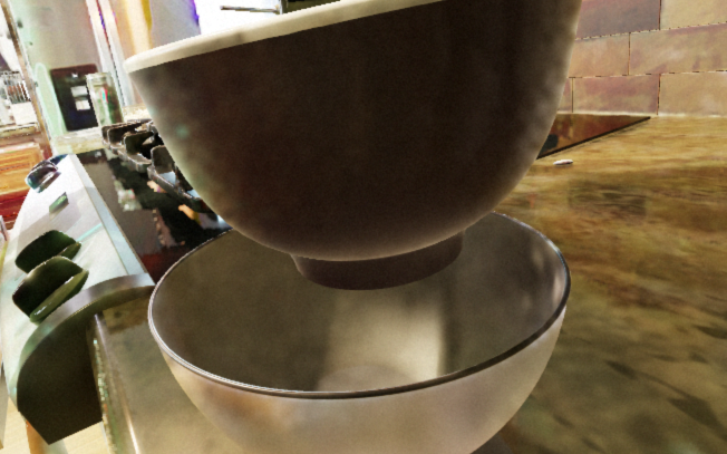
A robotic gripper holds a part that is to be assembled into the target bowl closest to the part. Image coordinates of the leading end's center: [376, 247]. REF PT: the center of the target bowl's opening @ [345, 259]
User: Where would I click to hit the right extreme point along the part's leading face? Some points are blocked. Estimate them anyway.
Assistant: [461, 234]
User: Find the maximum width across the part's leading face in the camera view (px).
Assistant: 169
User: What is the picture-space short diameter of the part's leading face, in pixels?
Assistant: 73
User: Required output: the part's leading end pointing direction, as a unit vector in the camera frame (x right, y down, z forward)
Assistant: [0.19, 0.93, 0.31]
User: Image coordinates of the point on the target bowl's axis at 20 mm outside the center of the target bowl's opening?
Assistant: [338, 199]
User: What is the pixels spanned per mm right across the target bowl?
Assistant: 3.2
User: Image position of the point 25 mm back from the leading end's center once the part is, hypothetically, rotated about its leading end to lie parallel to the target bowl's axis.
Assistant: [368, 169]
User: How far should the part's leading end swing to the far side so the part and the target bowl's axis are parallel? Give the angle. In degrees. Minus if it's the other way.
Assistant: -1.4
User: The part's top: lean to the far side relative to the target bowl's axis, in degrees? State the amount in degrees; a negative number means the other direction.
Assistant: -1.4
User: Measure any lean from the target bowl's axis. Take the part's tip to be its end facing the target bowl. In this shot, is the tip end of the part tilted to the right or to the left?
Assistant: It's tilted to the right.
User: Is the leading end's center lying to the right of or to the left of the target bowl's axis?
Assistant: right
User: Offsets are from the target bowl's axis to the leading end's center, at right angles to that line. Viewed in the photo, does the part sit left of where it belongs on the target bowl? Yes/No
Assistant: No
